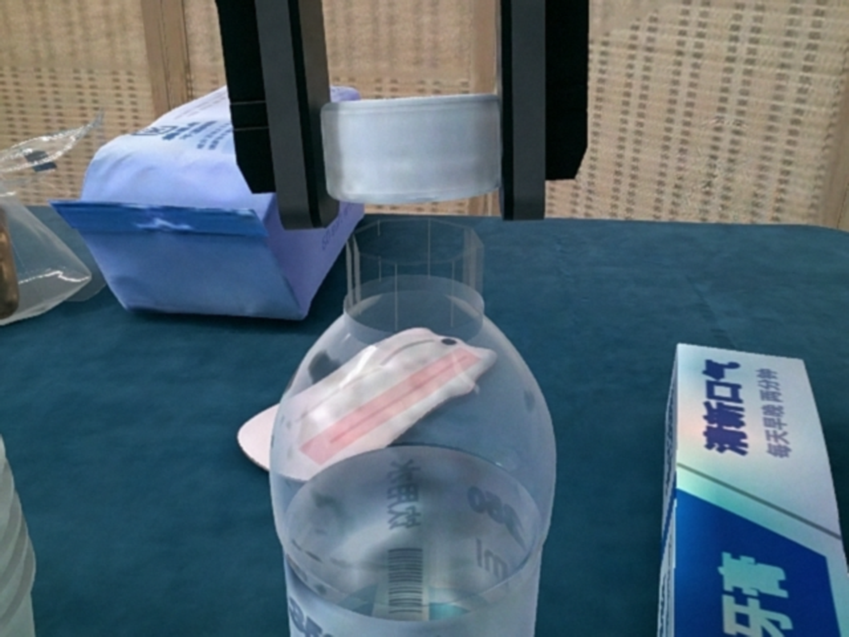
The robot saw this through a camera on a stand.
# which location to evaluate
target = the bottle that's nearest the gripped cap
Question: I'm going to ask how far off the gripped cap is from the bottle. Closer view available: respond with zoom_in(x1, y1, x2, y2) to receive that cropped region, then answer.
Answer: zoom_in(310, 70, 540, 300)
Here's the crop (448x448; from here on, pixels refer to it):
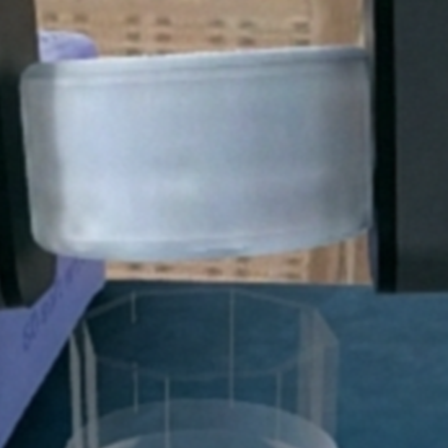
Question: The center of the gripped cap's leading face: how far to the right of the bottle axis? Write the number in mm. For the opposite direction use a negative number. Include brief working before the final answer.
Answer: Leading end at [205, 239], bottle at [201, 330]
Gap along the axis ≈ 8.6 mm
Pushed straight on, it lands at [204, 329]
Its miss has a component of 3.3 px to the right
Scale that way ≈ 10.91 px/mm
Offset = 3.3 / 10.91 = 0.3 mm
Answer: 0.3
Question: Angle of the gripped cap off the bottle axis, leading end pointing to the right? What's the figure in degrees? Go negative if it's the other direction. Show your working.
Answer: Leading end at [205, 239]
10 mm back along its center line: [198, 124]
If it were straight, that would be at [205, 127]
The difference has a component of 7.0 px to the left
At about 11.48 px/mm, that's 7.0 / 11.48 = 0.6 mm
Its top leans asin(0.6 / 10) = 3° that way, so its leading end points to the right
Answer: 3
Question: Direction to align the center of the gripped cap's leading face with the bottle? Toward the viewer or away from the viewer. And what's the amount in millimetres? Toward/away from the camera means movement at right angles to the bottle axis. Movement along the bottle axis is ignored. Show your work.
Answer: Leading end at [205, 239], bottle at [201, 330]
Gap along the axis ≈ 8.6 mm
Pushed straight on, it lands at [204, 329]
Its miss has a component of 1.0 px away from the viewer
Scale that way ≈ 3.84 px/mm
Offset = 1.0 / 3.84 = 0.3 mm
Answer: Toward, 0.3 mm
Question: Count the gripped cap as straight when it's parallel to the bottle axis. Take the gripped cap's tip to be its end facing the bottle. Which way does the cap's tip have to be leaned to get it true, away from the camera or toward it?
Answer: Away
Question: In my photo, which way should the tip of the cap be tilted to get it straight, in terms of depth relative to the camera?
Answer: Away from the camera
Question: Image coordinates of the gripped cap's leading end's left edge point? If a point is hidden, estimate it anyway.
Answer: [35, 248]
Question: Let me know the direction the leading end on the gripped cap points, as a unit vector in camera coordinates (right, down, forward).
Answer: [0.05, 0.96, 0.27]
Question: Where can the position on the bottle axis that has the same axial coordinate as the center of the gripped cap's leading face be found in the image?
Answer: [201, 240]
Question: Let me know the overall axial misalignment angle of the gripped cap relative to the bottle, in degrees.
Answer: 11 deg
